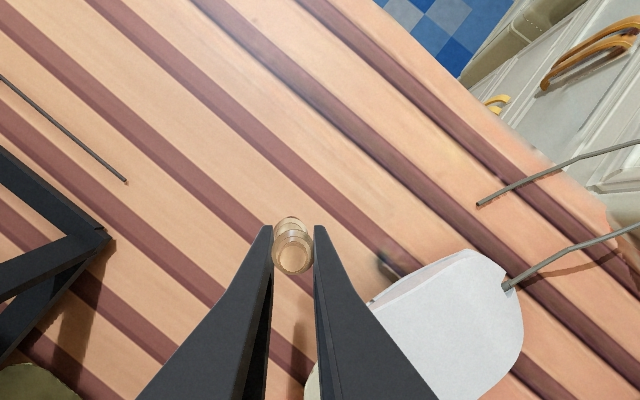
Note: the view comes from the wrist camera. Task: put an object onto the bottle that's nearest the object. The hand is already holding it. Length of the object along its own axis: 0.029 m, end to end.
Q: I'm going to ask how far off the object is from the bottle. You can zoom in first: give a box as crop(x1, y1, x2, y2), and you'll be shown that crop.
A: crop(230, 210, 330, 310)
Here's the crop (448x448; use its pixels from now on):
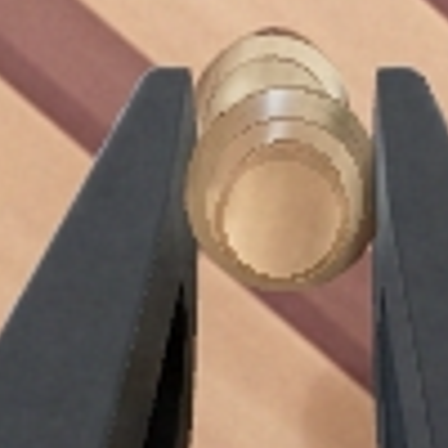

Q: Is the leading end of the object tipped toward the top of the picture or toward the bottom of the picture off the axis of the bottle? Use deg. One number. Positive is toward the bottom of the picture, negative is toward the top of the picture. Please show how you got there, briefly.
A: Leading end at (288, 174)
20 mm back along its center line: (283, 201)
If it were straight, that would be at (288, 208)
The difference has a component of 6.5 px toward the top of the picture
At about 15.52 px/mm, that's 6.5 / 15.52 = 0.4 mm
Its back end leans asin(0.4 / 20) = 1° that way, so its leading end points toward the bottom of the picture
Answer: 1

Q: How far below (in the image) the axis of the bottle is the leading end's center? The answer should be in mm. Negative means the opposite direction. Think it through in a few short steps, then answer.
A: Leading end at (288, 174), bottle at (269, 125)
Gap along the axis ≈ 2.0 mm
Pushed straight on, it lands at (288, 171)
Its miss has a component of 45.8 px toward the bottom of the picture
Scale that way ≈ 12.63 px/mm
Offset = 45.8 / 12.63 = 3.6 mm
Answer: 3.6

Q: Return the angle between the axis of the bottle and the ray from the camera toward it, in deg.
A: 5

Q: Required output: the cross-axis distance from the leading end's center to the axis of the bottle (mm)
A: 3.9
